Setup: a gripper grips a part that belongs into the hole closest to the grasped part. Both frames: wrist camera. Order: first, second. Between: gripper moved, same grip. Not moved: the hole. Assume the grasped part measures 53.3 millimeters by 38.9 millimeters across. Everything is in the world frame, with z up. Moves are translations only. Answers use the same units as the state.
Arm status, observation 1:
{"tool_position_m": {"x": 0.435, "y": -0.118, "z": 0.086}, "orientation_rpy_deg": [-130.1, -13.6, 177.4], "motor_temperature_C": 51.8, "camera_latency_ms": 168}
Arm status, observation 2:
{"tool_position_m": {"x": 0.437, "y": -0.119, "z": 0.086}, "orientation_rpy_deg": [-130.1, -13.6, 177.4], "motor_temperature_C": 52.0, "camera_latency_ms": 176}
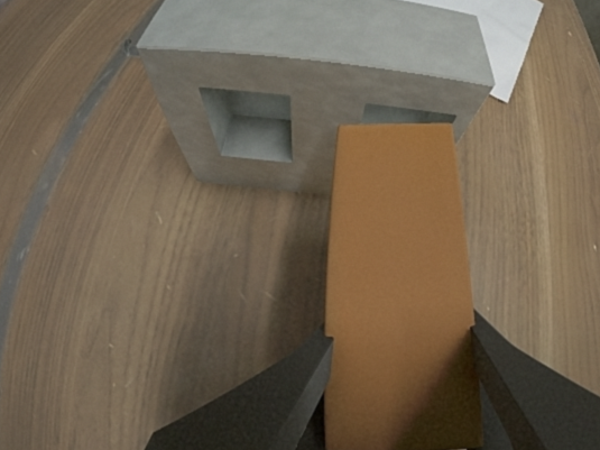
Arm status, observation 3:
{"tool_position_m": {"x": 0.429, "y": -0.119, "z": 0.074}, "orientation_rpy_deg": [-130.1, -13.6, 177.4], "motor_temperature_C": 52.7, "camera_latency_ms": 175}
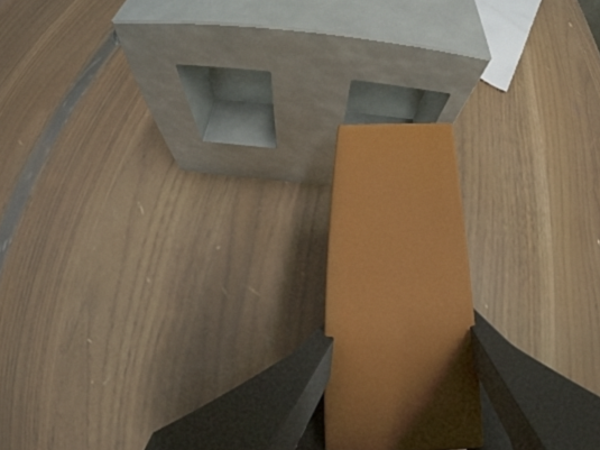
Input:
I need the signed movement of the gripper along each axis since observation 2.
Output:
{"x": -0.008, "y": 0.000, "z": -0.012}

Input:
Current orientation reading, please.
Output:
[-130.1, -13.6, 177.4]

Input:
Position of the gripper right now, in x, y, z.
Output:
{"x": 0.429, "y": -0.119, "z": 0.074}
